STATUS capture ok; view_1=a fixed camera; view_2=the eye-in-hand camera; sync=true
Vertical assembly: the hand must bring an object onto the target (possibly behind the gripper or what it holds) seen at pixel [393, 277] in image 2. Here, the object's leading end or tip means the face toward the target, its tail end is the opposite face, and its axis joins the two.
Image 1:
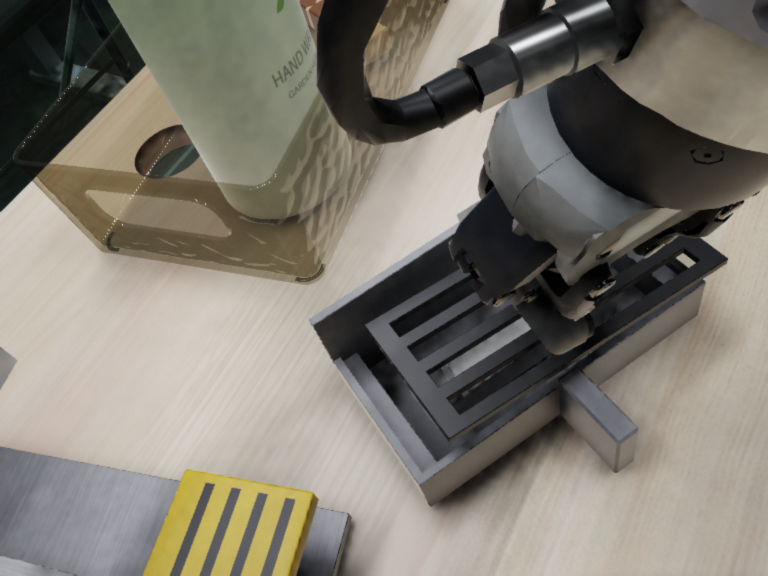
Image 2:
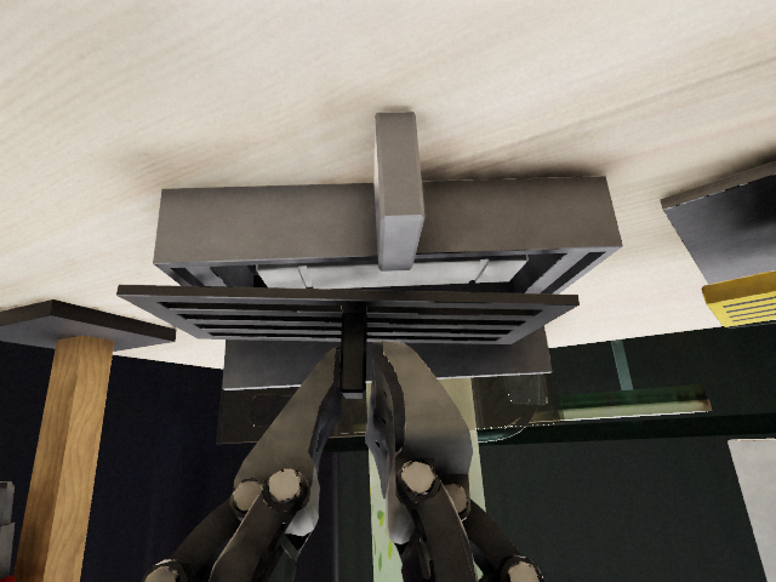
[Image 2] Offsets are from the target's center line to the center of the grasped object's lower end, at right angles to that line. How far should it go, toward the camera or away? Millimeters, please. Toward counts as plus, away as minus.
-3.2 mm
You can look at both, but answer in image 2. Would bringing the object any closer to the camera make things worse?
Yes
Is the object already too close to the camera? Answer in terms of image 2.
Yes
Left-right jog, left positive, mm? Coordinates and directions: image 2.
-14.2 mm
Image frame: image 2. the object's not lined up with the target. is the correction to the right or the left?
to the right
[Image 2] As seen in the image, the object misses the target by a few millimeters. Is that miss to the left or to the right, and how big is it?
To the left, 14.2 mm
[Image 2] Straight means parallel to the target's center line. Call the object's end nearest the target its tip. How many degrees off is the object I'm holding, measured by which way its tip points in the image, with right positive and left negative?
3.6°
